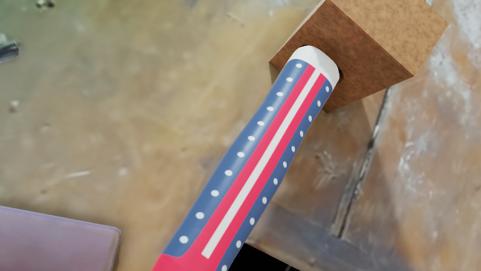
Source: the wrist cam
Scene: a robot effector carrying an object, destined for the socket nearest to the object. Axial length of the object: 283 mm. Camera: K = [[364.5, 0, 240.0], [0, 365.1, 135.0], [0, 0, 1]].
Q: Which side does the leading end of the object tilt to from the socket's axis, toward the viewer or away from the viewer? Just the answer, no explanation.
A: Away
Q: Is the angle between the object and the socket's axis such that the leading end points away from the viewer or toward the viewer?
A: Away
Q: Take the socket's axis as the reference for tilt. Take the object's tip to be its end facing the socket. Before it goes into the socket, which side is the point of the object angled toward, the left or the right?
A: It's angled toward the left.
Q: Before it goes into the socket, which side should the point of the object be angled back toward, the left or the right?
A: It should be angled back toward the right.
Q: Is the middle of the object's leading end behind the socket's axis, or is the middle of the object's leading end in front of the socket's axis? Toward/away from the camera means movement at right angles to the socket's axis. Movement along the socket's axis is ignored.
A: In front
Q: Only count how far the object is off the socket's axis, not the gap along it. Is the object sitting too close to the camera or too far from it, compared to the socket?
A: Too close
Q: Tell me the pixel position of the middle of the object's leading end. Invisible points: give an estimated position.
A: [318, 62]
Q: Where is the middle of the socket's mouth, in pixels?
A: [319, 65]
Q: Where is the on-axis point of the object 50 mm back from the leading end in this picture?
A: [281, 120]
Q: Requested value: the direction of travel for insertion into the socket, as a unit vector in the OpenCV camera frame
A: [0.60, -0.76, 0.25]
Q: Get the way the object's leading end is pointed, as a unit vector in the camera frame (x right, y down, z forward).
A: [0.50, -0.71, 0.50]
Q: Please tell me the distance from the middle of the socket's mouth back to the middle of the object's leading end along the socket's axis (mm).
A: 10 mm
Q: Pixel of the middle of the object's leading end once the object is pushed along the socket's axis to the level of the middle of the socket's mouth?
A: [327, 50]
